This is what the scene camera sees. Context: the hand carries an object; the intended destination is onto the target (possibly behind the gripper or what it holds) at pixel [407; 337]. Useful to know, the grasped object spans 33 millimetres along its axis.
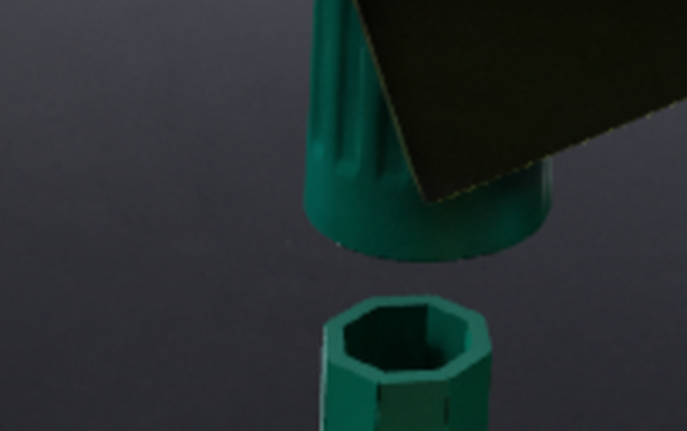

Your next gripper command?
Shift the object 1.2 mm to the left and 6.5 mm away from the viewer. Then guide it straight on.

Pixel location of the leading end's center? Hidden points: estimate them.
(430, 202)

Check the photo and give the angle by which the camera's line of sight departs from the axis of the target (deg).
60°

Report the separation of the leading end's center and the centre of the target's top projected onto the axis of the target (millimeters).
14.2 mm

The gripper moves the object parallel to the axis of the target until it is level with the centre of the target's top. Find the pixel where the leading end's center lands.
(421, 385)
